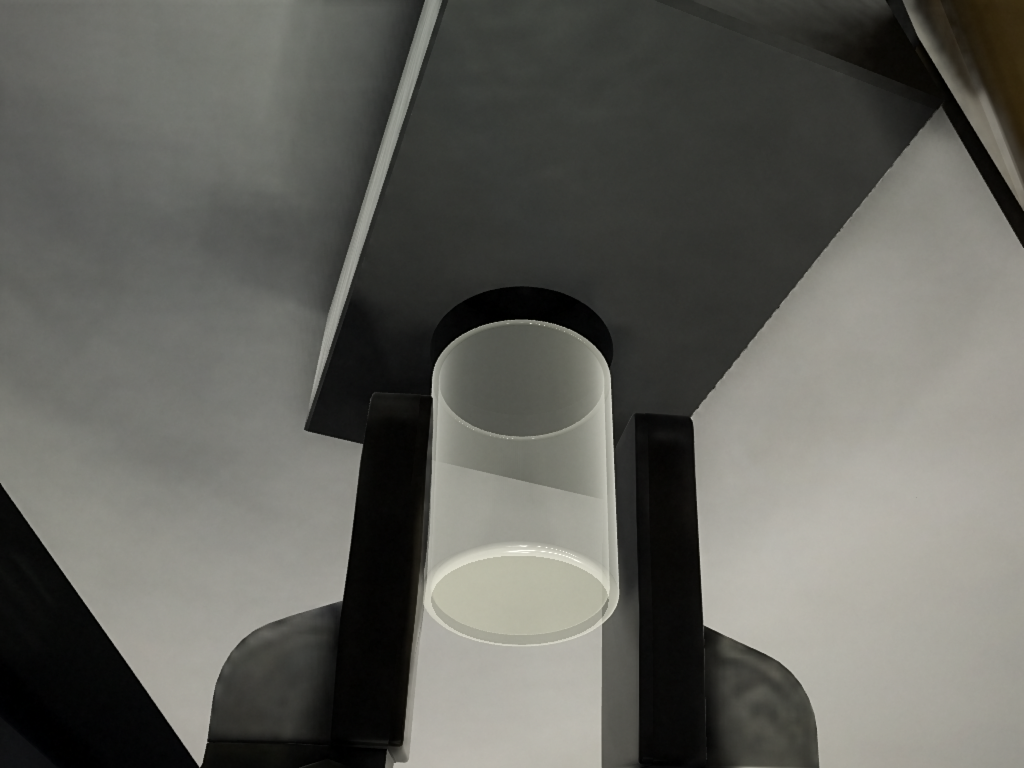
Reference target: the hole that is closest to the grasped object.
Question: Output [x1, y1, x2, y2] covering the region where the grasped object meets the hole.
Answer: [280, 290, 740, 750]
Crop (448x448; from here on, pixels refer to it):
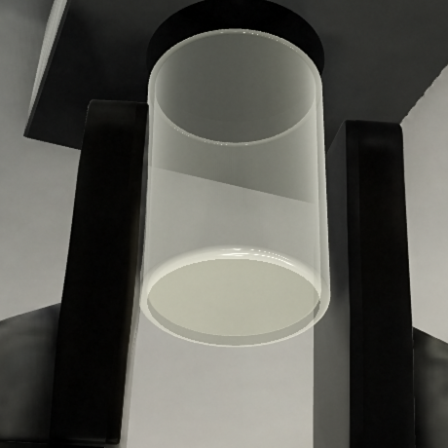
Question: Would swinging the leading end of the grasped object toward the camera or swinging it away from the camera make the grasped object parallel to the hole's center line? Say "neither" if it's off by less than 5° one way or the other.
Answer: neither
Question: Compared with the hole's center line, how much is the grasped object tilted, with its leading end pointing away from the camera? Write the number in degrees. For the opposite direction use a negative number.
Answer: 0
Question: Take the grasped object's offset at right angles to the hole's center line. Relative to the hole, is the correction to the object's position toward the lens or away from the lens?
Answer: Toward the lens
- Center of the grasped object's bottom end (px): (235, 90)
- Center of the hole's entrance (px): (235, 63)
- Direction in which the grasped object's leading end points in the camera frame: [0.01, -0.73, 0.68]
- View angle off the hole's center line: 46°
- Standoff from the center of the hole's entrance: 3 mm
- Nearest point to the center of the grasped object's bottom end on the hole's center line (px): (235, 79)
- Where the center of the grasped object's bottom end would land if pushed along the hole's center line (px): (235, 75)
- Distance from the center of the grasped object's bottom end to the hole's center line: 2 mm
